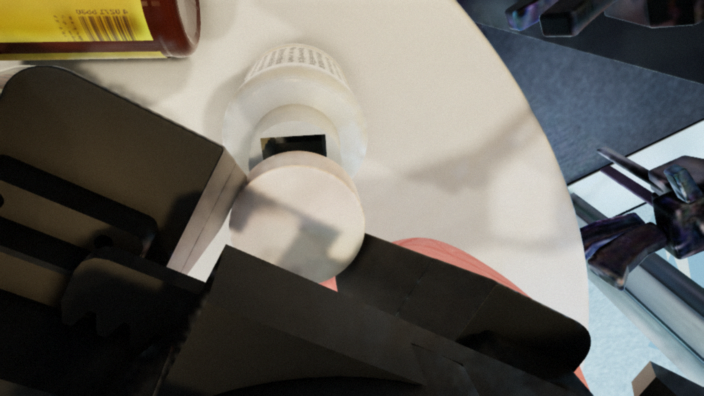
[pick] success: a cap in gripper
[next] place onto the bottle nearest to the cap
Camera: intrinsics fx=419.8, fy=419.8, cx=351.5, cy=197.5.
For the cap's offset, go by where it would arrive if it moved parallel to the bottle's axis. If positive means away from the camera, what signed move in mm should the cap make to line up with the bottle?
-10.5 mm
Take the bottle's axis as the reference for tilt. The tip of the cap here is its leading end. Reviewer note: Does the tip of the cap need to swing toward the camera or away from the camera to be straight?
The tip needs to swing 4.4° toward the camera.
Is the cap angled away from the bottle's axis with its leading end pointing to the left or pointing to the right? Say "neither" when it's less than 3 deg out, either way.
neither
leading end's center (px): (299, 209)
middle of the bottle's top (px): (295, 166)
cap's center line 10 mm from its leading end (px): (298, 223)
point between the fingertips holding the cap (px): (298, 216)
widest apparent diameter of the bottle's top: 94 px
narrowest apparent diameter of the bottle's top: 85 px
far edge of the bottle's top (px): (295, 207)
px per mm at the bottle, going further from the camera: 2.8
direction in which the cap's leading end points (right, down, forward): [-0.10, -0.38, 0.92]
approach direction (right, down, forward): [-0.11, -0.45, 0.89]
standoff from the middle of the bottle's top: 11.6 mm
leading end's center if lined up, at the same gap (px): (295, 180)
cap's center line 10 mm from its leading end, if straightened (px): (298, 225)
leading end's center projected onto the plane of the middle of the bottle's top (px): (299, 194)
